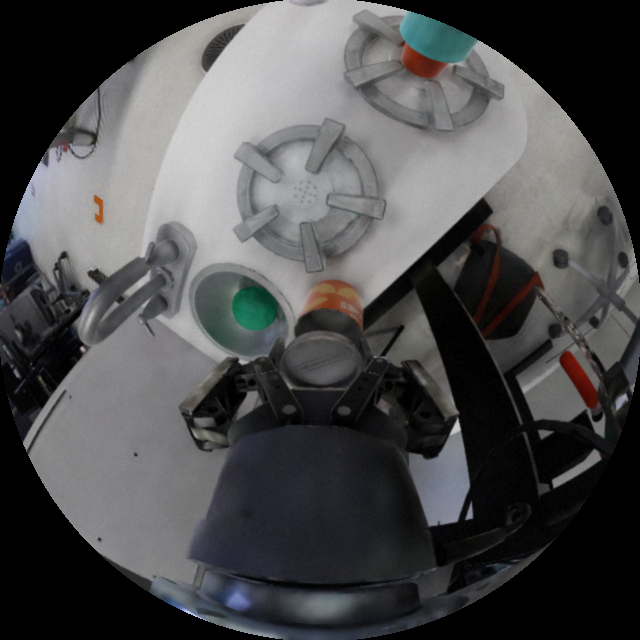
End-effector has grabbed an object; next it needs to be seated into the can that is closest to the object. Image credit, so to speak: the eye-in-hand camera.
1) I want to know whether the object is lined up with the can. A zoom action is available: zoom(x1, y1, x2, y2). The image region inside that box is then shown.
zoom(260, 270, 390, 400)
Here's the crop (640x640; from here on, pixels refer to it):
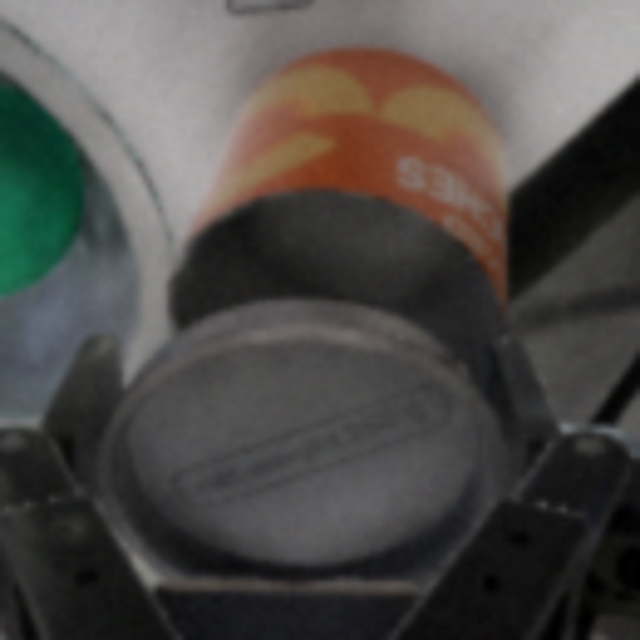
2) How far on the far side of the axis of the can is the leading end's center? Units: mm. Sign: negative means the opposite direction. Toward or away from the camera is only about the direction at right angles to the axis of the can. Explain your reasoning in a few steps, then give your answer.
Leading end at [303, 447], can at [334, 330]
Gap along the axis ≈ 33.6 mm
Pushed straight in, it lands at [331, 315]
Its miss has a component of 13.8 px towards the camera
Scale that way ≈ 4.0 px/mm
Offset = 13.8 / 4.0 = 3.4 mm
Answer: -3.4
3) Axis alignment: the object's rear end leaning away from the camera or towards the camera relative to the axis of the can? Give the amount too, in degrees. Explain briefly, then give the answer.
If it were straight, the object would be seen about 48° from end-on
It's seen about 44° from end-on
Its rear end leans 48 - 44 = 4° towards the camera, so its leading end points away from the camera
Answer: towards, 4°
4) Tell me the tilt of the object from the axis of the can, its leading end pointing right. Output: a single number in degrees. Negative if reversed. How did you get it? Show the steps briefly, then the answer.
Leading end at [303, 447]
10 mm back along its center line: [302, 491]
If it were straight, that would be at [293, 493]
The difference has a component of 9.3 px right
At about 6.38 px/mm, that's 9.3 / 6.38 = 1.5 mm
Its rear end leans asin(1.5 / 10) = 9° that way, so its leading end points left
Answer: -9
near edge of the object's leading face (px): [331, 300]
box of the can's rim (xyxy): [173, 193, 499, 444]
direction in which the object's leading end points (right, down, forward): [0.01, -0.55, 0.84]
